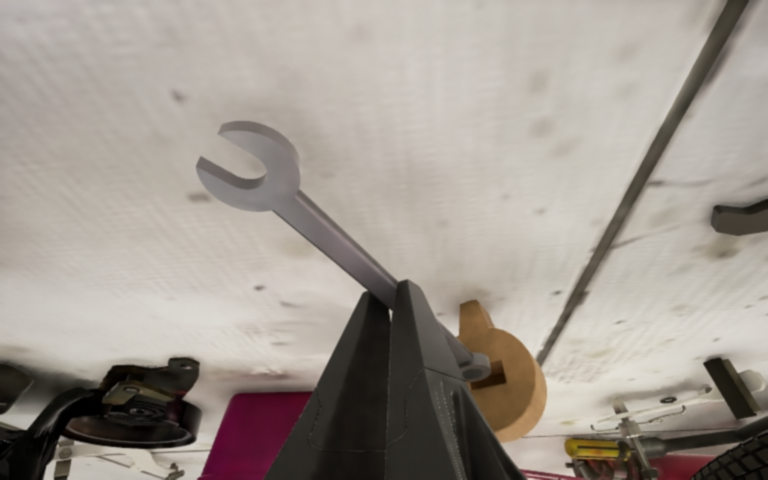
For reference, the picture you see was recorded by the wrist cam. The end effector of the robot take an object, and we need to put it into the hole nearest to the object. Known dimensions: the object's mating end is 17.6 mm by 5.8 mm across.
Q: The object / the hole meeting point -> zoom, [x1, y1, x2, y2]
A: [420, 310, 530, 420]
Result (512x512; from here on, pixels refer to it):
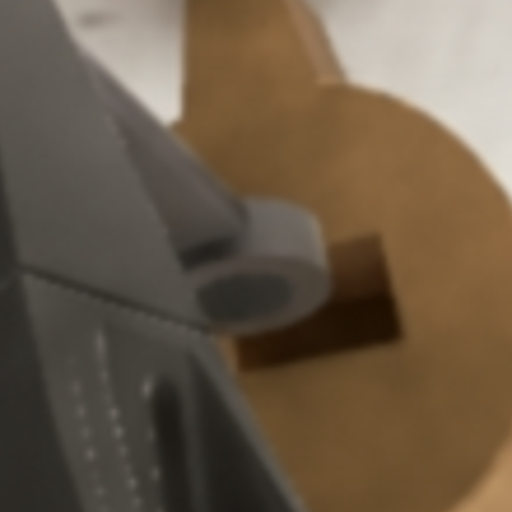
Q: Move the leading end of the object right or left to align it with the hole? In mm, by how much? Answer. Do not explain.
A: 1.2 mm left
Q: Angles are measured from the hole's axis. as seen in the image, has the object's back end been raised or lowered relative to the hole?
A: it's been raised.
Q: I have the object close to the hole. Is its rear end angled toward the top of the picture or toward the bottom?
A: Top
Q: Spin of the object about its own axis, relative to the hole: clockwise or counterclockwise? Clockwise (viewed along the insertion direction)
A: Counterclockwise
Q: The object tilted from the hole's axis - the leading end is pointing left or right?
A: Right
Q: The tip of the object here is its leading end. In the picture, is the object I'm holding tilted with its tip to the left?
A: No
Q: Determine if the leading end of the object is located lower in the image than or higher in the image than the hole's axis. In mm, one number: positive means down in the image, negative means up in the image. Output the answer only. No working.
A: 2.2
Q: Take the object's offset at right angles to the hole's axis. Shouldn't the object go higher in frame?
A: Yes
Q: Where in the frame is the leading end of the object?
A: [269, 301]
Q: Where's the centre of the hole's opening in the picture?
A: [285, 308]
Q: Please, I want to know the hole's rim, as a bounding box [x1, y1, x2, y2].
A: [175, 232, 403, 384]
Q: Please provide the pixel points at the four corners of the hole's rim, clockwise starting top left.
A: [175, 279], [380, 232], [403, 339], [190, 384]
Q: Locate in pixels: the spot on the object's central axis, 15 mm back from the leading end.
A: [208, 246]
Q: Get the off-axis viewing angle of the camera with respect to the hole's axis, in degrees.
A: 26
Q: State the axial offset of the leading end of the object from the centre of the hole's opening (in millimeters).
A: 8.7
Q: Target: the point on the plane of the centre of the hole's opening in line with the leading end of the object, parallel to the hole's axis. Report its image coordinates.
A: [299, 327]
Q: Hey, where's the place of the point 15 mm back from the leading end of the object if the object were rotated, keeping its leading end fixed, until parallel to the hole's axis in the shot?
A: [213, 251]
